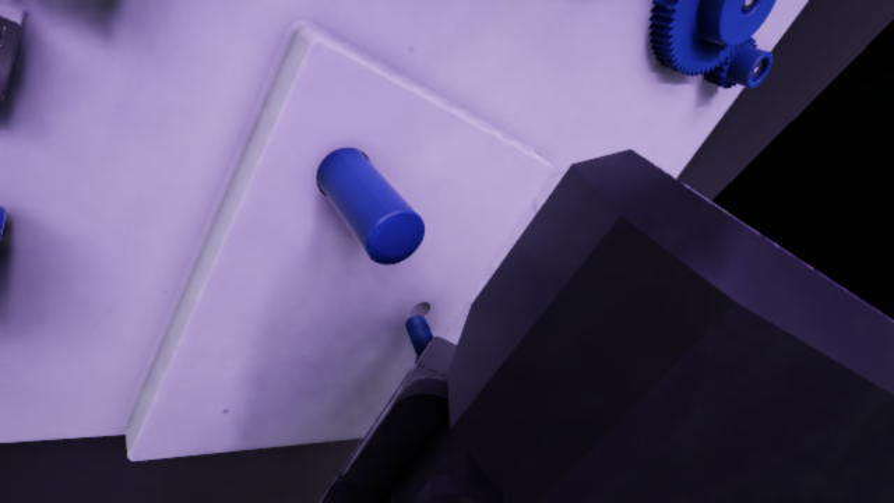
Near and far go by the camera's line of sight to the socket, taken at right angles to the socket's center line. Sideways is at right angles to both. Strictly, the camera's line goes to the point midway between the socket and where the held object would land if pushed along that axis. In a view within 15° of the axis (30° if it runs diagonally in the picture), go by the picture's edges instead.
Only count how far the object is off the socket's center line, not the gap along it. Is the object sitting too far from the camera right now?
No
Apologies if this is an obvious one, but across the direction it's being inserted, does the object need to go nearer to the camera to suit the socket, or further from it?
further
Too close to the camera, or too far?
Too close.
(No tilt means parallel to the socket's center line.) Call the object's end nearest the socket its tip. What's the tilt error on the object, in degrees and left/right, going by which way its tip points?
8.3° right
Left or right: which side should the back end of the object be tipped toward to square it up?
Right
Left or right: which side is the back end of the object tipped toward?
Left
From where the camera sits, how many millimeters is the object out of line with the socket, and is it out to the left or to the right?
4 mm, to the left
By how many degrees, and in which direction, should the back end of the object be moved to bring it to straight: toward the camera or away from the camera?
7.8°, away from the camera
